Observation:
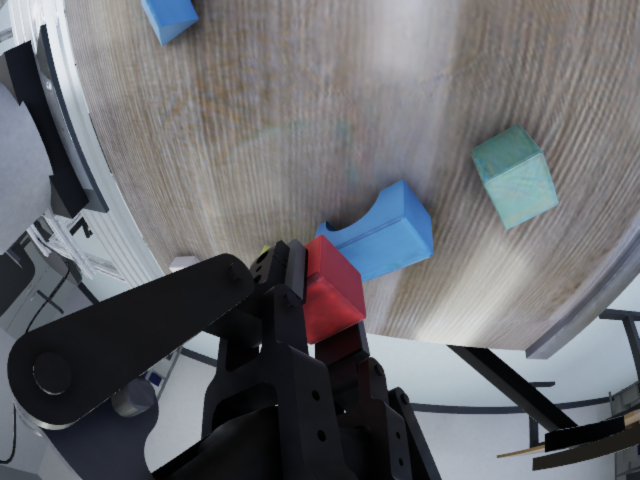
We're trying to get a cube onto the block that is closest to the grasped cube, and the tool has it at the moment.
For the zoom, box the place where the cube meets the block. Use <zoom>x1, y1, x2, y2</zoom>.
<zoom>160, 120, 490, 450</zoom>
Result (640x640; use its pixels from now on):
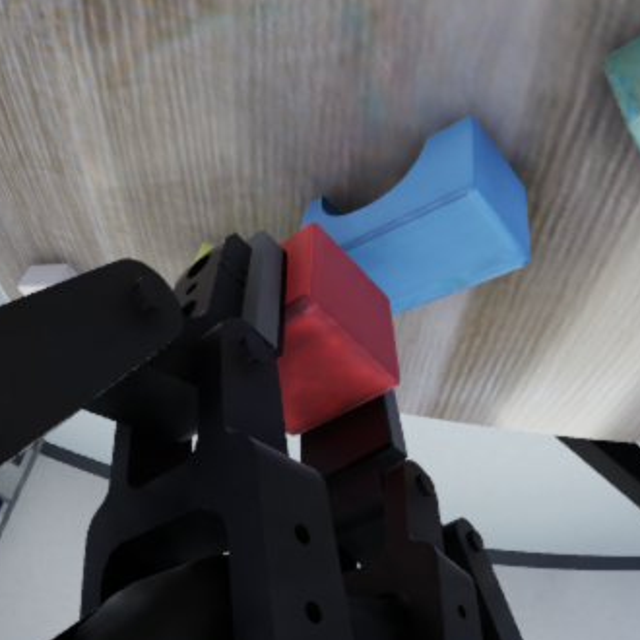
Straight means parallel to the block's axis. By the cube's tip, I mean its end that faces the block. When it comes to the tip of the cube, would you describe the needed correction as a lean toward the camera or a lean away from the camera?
Toward
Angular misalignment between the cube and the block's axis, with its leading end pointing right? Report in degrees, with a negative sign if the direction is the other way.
-8.9
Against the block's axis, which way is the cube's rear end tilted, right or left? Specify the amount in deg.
8.9 degrees right
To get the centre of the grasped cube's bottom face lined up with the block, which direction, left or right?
Right
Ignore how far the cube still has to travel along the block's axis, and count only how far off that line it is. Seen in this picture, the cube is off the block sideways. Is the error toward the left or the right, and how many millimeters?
Toward the left, 22.7 mm
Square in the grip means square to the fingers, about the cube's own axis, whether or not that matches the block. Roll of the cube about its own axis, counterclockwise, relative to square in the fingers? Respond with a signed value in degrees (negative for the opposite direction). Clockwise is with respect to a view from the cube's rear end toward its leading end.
0.4
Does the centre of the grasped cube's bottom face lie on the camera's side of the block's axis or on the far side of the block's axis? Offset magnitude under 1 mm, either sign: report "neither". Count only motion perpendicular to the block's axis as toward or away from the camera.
Camera's side
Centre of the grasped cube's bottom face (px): (306, 290)
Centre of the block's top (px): (402, 271)
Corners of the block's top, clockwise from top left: (283, 275), (471, 186), (532, 266), (351, 332)
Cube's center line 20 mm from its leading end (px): (301, 345)
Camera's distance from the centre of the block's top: 14.3 cm
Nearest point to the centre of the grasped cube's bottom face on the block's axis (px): (396, 314)
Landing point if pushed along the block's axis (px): (318, 248)
